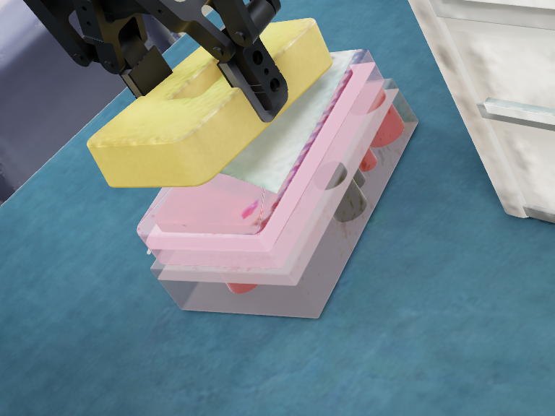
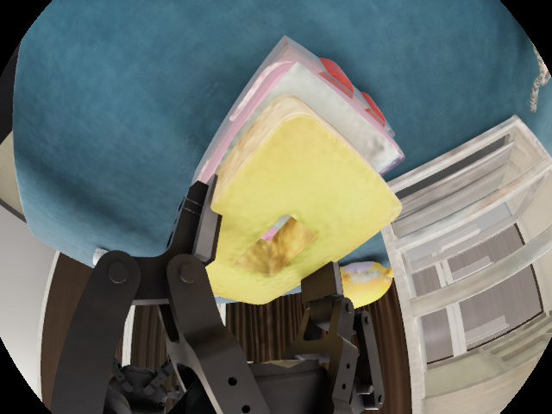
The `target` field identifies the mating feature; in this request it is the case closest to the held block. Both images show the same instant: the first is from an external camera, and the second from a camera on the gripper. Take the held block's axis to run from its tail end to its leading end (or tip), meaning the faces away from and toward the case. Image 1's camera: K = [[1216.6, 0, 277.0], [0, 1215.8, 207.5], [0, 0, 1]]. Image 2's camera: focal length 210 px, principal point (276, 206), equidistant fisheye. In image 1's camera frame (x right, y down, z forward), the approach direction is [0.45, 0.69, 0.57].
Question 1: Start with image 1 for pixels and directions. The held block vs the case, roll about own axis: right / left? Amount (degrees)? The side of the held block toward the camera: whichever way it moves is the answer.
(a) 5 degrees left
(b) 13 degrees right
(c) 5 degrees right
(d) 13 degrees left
a
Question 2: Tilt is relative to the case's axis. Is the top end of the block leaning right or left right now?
Right
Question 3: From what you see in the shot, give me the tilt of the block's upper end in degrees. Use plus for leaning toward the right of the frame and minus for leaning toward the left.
6°
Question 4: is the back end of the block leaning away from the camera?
yes
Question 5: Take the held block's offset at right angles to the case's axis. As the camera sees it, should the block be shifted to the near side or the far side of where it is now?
the near side
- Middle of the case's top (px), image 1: (250, 139)
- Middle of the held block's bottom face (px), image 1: (223, 123)
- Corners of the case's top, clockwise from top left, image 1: (243, 59), (368, 46), (259, 237), (128, 235)
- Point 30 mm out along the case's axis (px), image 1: (221, 93)
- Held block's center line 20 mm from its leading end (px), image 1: (206, 88)
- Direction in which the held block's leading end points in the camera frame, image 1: [0.40, 0.82, 0.42]
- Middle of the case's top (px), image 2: (279, 195)
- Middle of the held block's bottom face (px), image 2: (266, 215)
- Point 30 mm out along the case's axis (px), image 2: (282, 243)
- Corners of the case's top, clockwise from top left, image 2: (293, 56), (407, 159), (273, 250), (182, 224)
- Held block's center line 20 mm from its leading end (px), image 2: (270, 246)
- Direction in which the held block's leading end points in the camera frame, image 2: [-0.11, -0.68, 0.73]
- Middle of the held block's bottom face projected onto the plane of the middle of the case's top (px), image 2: (266, 194)
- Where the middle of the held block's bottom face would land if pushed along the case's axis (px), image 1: (237, 144)
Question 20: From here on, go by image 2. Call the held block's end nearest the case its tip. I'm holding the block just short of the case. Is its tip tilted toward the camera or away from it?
Away from the camera.
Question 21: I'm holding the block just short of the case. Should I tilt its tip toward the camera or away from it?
Toward the camera.
